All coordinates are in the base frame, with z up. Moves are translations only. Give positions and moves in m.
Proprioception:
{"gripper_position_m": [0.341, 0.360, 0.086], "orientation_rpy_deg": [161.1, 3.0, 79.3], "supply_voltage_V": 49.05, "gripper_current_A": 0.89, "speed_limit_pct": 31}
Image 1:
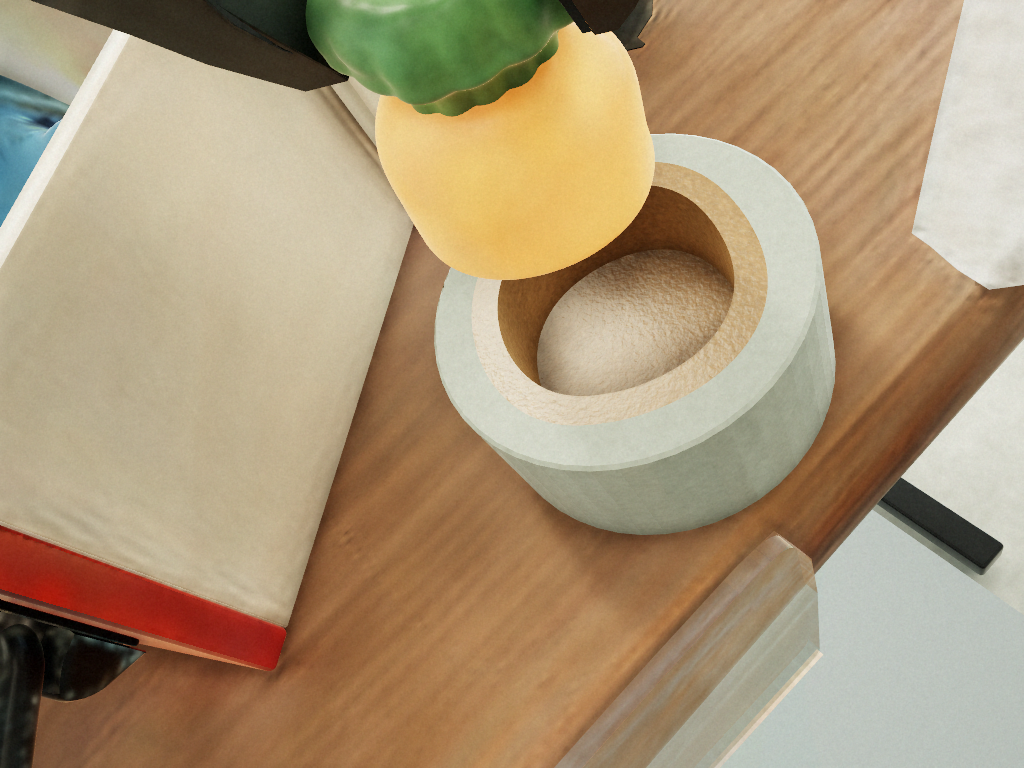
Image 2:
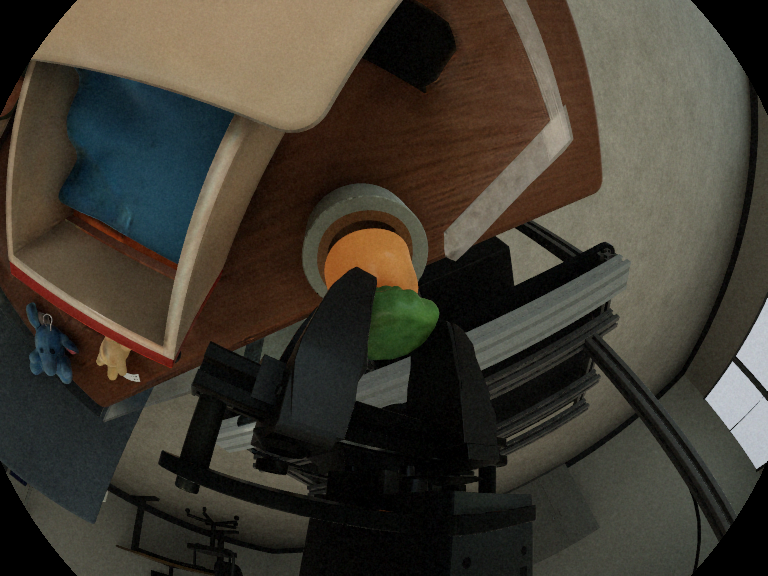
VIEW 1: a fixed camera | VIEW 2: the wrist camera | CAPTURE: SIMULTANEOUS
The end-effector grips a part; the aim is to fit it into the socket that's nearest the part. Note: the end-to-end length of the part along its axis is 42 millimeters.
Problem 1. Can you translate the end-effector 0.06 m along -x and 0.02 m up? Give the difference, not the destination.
[-0.060, 0.000, 0.020]
